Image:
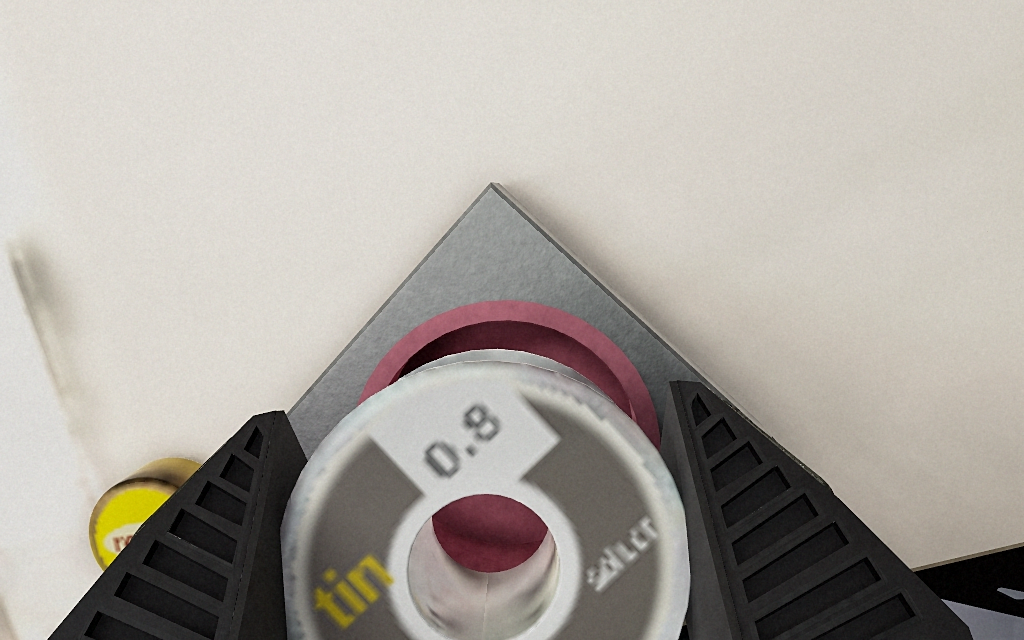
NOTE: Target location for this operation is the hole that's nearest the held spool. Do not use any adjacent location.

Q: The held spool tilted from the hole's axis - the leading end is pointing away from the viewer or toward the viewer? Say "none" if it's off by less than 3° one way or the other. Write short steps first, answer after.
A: If it were straight, the held spool would be seen about 24° from end-on
It's seen about 15° from end-on
Its back end leans 24 - 15 = 9° toward the viewer, so its leading end points away from the viewer
Answer: Away
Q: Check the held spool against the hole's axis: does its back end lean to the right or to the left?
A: Right
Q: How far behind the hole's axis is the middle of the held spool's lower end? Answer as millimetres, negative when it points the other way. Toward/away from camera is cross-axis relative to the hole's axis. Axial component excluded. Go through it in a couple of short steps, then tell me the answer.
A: Leading end at (491, 511), hole at (503, 454)
Gap along the axis ≈ 30.0 mm
Pushed straight in, it lands at (502, 454)
Its miss has a component of 0.0 px toward the viewer
Scale that way ≈ 4.48 px/mm
Offset = 0.0 / 4.48 = 0.0 mm
Answer: 0.0
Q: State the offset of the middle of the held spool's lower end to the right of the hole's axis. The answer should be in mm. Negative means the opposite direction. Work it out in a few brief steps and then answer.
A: Leading end at (491, 511), hole at (503, 454)
Gap along the axis ≈ 30.0 mm
Pushed straight in, it lands at (502, 454)
Its miss has a component of 0.9 px to the left
Scale that way ≈ 4.69 px/mm
Offset = 0.9 / 4.69 = 0.2 mm
Answer: -0.2
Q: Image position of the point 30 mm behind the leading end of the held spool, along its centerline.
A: (488, 569)
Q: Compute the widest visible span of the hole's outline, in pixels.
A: 271 px
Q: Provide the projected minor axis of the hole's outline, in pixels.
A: 259 px
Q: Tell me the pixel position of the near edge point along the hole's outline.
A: (530, 321)
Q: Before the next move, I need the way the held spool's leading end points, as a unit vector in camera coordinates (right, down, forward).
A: [-0.01, -0.01, 1.00]
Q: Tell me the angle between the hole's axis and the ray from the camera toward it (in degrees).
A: 20°
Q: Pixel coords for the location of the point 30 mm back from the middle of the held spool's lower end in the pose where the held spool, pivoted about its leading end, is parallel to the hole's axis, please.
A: (473, 601)
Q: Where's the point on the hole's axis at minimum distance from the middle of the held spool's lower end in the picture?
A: (492, 512)
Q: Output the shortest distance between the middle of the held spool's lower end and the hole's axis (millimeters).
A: 0.2 mm
